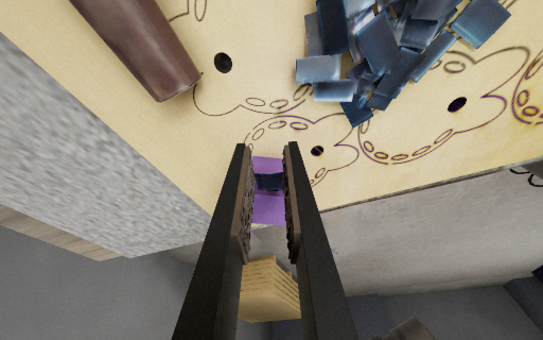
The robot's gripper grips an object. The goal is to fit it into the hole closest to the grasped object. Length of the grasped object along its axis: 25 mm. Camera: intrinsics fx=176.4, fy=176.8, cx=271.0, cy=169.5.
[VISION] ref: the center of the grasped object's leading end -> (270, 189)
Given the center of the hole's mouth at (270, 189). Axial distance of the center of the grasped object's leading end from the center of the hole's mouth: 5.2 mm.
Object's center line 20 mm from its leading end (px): (268, 176)
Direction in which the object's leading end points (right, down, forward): [0.05, 0.44, 0.90]
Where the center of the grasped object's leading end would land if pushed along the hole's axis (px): (269, 194)
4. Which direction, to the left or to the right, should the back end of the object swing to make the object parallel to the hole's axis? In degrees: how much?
Right, 7 degrees
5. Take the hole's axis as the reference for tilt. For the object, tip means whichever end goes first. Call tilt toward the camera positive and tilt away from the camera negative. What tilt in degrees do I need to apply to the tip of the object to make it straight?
+24°
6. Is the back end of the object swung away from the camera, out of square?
No
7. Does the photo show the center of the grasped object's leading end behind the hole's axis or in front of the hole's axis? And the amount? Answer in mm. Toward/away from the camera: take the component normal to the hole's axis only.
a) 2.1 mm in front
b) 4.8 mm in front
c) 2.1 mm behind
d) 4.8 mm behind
b
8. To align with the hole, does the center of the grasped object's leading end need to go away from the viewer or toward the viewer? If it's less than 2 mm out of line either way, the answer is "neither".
Away
